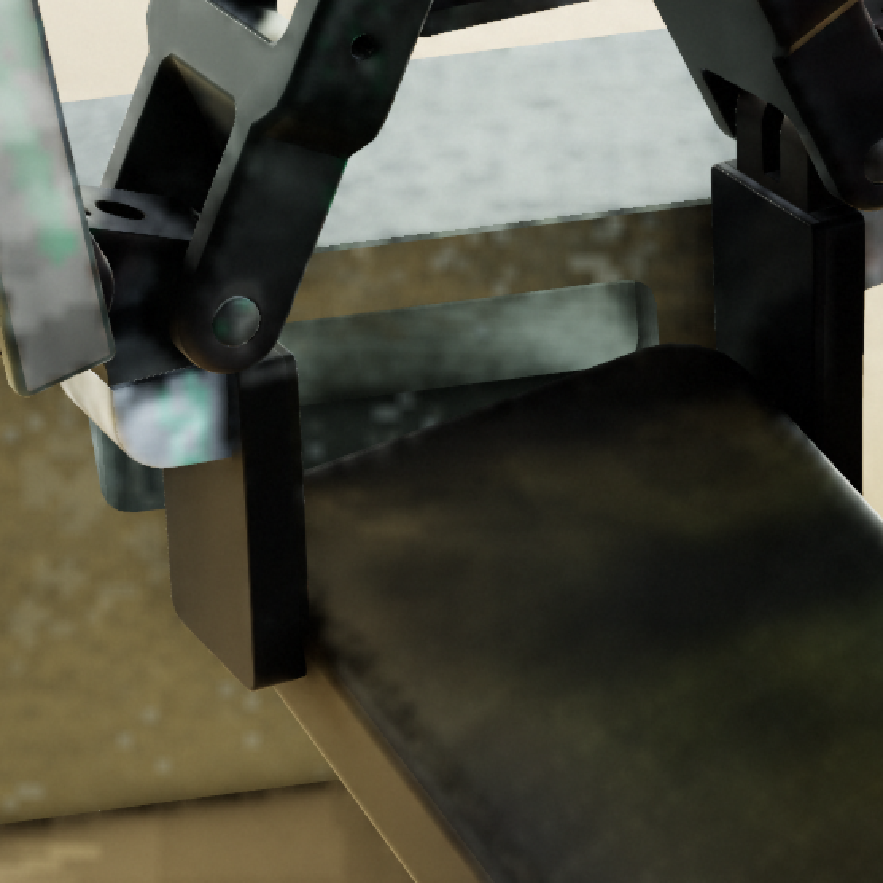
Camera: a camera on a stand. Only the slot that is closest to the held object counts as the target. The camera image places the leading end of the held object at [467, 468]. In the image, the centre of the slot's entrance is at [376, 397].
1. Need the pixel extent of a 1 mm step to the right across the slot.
8.6
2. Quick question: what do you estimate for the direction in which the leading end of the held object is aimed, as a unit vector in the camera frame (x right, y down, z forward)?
[-0.44, -0.52, 0.73]
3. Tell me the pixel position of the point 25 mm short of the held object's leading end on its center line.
[573, 597]
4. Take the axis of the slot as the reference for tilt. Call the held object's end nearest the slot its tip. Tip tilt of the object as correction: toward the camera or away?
As correction, the tip should be tilted 7° away from the camera.
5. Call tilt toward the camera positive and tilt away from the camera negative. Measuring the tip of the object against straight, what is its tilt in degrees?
+7°
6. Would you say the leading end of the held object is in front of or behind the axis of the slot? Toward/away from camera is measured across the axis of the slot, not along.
behind
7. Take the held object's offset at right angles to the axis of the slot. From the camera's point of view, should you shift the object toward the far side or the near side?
The near side
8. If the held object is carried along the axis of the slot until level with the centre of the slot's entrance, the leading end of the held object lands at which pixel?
[450, 394]
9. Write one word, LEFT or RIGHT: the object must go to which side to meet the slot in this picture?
LEFT
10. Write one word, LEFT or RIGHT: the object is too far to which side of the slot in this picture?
RIGHT
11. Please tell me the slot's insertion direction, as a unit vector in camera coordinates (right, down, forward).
[-0.10, -0.52, 0.85]
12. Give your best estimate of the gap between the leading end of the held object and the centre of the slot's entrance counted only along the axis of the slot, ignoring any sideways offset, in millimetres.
15 mm
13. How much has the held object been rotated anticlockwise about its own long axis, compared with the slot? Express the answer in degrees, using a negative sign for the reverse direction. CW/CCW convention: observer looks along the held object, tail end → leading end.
-1
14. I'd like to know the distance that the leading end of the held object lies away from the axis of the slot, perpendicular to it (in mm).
9 mm
